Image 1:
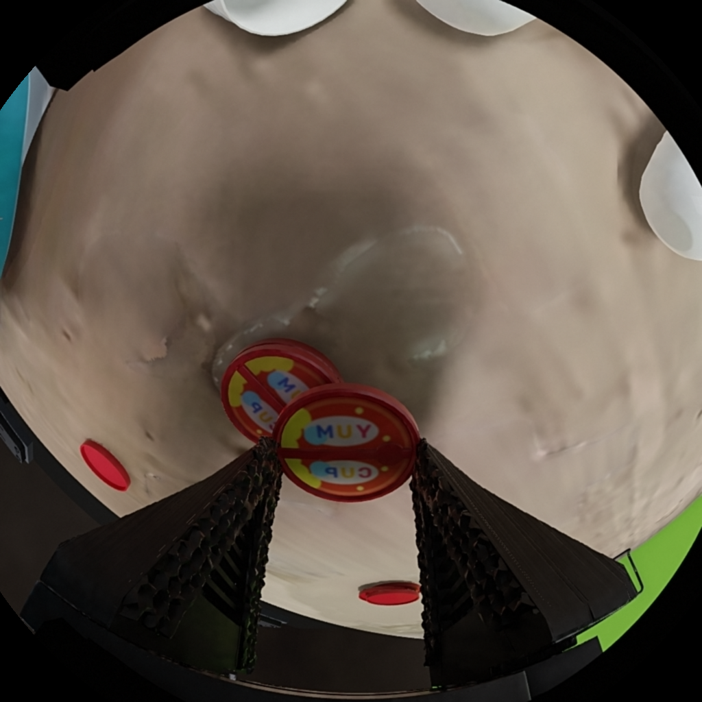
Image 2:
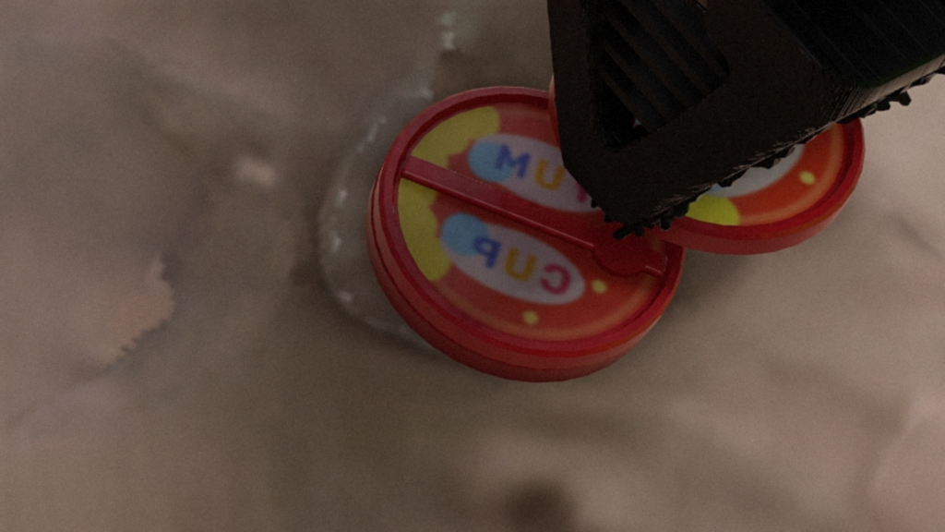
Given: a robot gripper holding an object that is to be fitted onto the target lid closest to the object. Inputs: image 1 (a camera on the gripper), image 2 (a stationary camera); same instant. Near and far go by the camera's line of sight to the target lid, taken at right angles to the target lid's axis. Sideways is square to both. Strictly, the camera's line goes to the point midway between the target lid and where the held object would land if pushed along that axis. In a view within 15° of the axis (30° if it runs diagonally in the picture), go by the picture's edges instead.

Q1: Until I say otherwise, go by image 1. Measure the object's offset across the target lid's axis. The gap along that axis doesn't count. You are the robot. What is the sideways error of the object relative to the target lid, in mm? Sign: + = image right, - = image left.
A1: +26.3 mm
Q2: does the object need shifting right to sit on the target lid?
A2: no
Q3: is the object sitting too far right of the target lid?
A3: yes
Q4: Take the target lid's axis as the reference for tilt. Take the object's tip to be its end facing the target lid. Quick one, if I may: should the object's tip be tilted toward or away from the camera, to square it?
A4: Toward
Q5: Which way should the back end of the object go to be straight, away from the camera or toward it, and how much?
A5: Away from the camera, 5 degrees.
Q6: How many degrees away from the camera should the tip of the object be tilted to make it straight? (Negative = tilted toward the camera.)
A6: -5°
